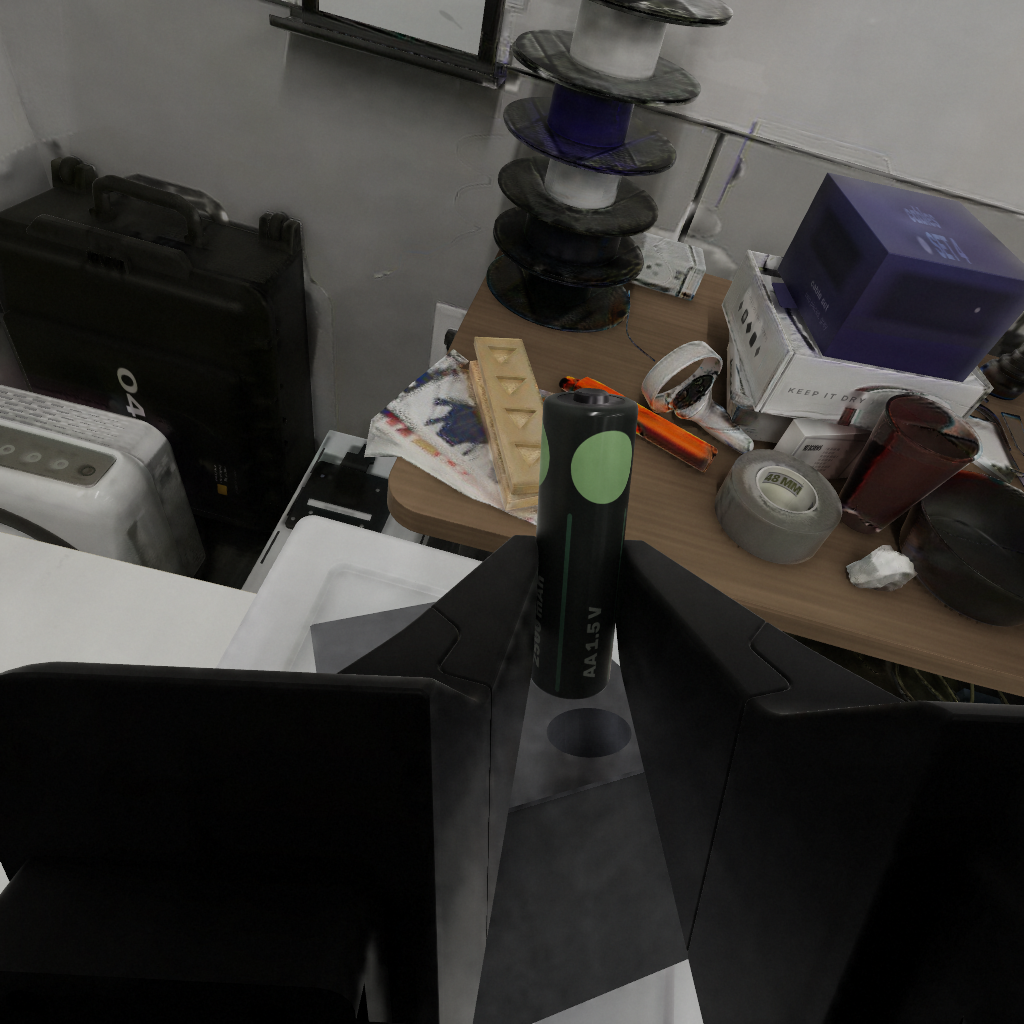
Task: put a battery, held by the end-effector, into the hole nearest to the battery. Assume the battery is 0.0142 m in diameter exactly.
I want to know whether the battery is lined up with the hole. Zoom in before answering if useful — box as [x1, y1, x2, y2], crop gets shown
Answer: [350, 350, 900, 900]
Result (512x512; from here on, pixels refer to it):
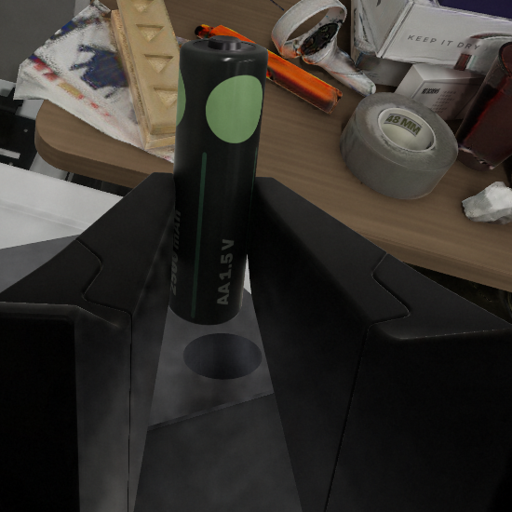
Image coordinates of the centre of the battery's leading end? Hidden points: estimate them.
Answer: (203, 304)
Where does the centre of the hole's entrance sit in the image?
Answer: (222, 354)
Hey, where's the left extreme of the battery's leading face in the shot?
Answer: (166, 301)
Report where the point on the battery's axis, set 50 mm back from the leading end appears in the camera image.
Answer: (224, 42)
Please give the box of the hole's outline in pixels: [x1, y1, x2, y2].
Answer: [183, 333, 262, 379]
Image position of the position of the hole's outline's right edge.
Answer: (261, 354)
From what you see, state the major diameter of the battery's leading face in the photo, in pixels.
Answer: 75 px
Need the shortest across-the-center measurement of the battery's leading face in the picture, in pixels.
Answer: 44 px
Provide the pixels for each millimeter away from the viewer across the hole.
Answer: 3.1
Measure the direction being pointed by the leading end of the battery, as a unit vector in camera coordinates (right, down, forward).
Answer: [-0.03, 0.93, 0.37]
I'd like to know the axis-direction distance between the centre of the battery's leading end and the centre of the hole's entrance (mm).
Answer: 9.8 mm
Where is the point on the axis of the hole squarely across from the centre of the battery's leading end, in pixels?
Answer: (221, 309)
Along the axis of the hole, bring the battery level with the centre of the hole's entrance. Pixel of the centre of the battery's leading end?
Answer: (205, 349)
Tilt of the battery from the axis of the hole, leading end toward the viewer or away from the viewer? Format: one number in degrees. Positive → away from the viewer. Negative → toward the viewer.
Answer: +6
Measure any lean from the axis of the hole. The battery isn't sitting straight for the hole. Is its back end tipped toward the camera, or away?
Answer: Toward
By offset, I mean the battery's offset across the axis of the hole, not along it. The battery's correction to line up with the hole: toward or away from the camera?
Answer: Toward
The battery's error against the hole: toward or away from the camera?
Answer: Away
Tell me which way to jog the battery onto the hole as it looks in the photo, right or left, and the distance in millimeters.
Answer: Right, 3.2 millimeters
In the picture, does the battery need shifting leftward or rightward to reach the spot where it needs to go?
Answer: It needs shifting rightward.
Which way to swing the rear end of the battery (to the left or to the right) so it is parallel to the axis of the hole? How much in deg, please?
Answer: Left, 6°
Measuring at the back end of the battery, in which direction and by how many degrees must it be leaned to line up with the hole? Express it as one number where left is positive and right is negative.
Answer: +6°
